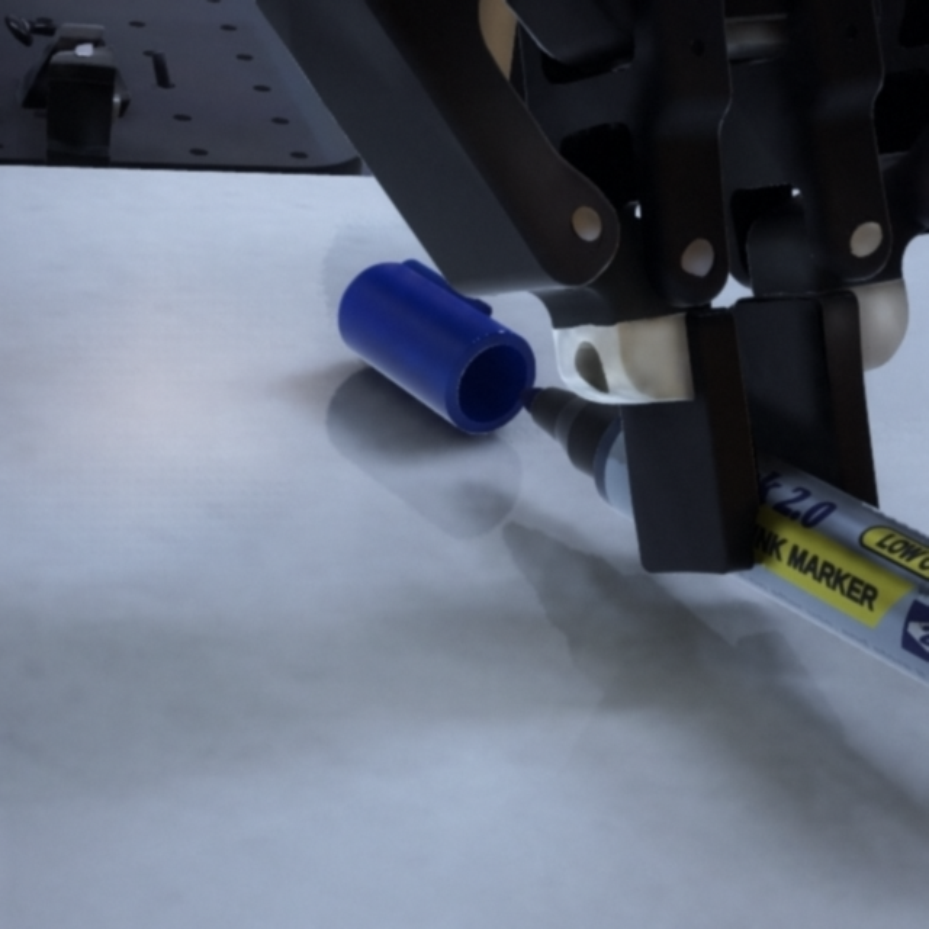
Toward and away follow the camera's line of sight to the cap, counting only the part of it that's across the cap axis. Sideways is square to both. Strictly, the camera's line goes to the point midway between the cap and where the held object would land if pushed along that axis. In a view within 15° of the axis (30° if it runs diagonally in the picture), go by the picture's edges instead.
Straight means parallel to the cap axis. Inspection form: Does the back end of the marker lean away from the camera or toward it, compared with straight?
The back end leans 3° toward the camera.

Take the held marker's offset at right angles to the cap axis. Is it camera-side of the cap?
Yes.

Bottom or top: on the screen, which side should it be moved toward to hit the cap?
bottom

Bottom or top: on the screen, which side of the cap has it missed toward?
top

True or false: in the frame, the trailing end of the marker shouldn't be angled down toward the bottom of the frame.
False

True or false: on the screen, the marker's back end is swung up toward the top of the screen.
True

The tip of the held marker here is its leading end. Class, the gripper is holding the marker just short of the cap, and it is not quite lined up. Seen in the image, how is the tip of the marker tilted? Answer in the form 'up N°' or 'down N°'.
down 3°
